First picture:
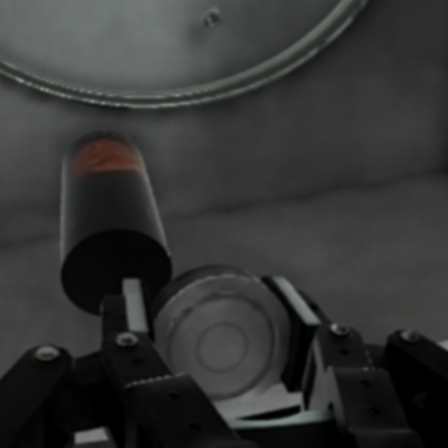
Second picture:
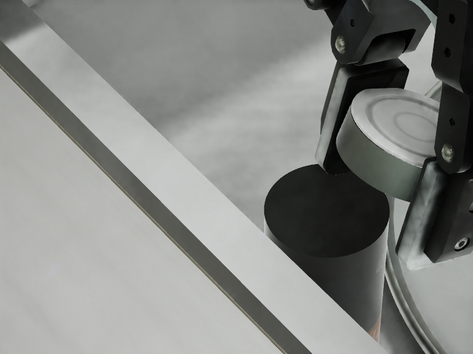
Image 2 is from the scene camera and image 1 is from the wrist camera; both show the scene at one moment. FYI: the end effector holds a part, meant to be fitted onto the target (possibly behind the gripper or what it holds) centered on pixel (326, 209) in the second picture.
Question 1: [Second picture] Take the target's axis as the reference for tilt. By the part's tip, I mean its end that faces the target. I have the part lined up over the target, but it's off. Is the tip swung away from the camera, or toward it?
Toward the camera.
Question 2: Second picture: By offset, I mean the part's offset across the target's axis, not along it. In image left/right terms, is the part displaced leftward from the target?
No
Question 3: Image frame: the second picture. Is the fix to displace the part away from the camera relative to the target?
Yes
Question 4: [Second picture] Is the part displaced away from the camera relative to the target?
No
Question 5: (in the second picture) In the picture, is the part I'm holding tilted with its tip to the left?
Yes
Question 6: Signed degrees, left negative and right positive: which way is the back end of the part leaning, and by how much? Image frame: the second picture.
+18°
